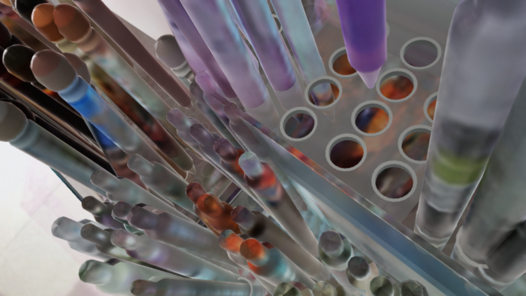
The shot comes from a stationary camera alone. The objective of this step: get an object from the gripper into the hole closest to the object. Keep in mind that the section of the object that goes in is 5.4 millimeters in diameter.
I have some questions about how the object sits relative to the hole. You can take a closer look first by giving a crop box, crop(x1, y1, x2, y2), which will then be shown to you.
crop(310, 0, 480, 170)
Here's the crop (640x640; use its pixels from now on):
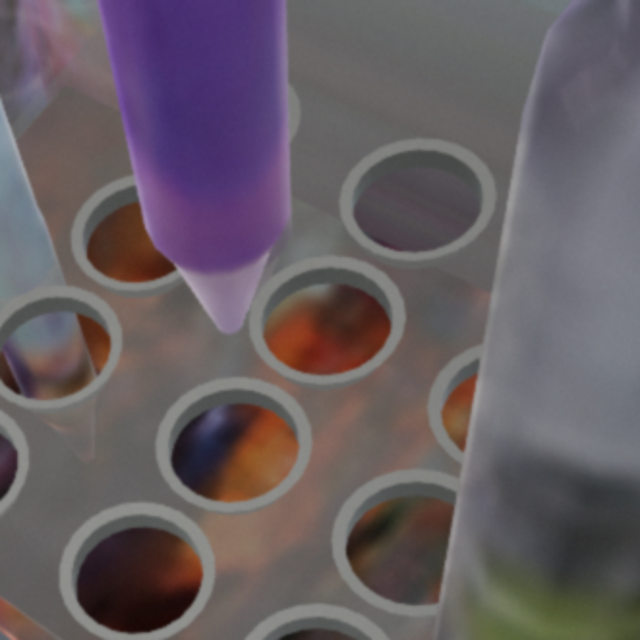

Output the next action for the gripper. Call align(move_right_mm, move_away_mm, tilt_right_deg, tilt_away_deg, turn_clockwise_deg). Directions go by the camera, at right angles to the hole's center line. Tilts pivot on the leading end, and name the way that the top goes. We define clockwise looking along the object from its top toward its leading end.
align(-1.0, -1.1, 0, -1, 0)

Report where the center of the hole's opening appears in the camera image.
(232, 443)

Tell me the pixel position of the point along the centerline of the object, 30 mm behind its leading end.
(201, 78)

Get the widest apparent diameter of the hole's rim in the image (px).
132 px

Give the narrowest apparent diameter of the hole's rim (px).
112 px

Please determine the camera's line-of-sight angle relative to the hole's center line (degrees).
28°

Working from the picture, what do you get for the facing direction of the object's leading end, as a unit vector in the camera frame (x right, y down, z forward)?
[0.28, 0.42, 0.86]

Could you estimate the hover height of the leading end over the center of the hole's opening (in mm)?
17.3 mm

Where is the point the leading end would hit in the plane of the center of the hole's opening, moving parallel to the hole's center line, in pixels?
(243, 430)
